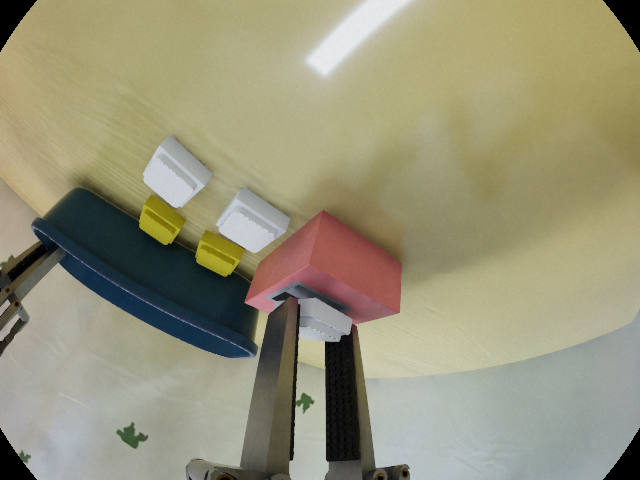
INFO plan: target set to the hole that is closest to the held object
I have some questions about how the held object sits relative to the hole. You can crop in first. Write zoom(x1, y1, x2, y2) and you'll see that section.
zoom(240, 210, 420, 390)
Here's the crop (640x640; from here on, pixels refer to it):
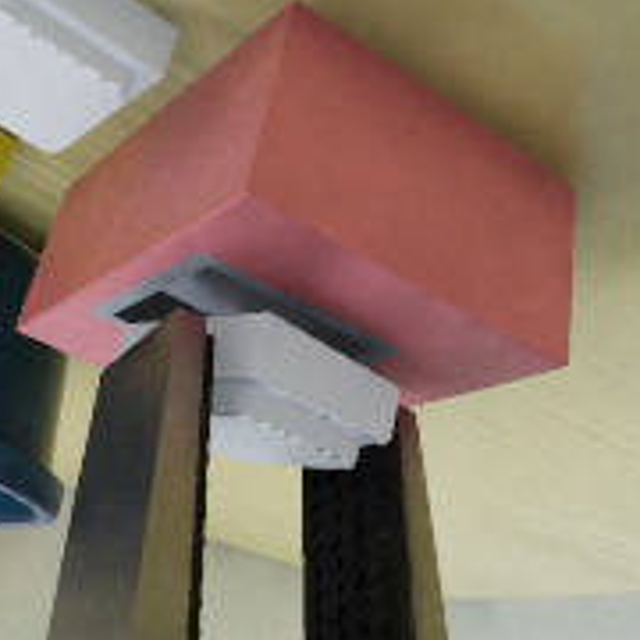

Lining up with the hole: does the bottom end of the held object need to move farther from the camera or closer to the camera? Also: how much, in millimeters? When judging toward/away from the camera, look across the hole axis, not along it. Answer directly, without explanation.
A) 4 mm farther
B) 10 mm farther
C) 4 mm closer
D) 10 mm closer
A

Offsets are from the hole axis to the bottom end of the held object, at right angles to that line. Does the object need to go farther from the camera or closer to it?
Farther from the camera, by 4 mm.

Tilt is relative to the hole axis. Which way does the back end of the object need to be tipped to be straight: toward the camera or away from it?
The back end needs to be tipped toward the camera.

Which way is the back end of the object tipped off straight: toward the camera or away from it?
The back end is tipped away from the camera.

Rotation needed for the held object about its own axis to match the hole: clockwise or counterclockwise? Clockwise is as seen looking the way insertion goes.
Counterclockwise

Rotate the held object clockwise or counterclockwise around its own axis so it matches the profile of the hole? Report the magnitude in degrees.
13.4° counterclockwise

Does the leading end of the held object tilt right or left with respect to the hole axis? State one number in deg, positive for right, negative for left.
0.8

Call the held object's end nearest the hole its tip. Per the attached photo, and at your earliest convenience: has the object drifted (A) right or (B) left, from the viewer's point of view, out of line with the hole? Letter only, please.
A

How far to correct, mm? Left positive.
4 mm

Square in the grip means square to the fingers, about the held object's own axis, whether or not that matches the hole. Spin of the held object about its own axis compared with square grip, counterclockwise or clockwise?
Clockwise

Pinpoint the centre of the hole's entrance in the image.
(239, 333)

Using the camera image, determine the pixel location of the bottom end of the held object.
(262, 357)

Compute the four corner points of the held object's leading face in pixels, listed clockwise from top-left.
(125, 323), (269, 310), (401, 387), (257, 391)

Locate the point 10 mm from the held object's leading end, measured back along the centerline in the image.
(247, 418)

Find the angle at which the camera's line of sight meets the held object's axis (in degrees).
73.5

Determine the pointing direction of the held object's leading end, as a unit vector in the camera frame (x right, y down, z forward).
[0.22, -0.82, 0.53]

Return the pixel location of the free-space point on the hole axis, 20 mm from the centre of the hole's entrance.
(211, 450)

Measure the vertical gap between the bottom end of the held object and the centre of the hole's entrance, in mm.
5

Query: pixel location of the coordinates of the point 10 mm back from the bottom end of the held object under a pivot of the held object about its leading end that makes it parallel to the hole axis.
(248, 417)

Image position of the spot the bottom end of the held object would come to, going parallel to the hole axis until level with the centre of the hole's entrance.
(268, 330)

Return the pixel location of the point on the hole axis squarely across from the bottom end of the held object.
(233, 359)
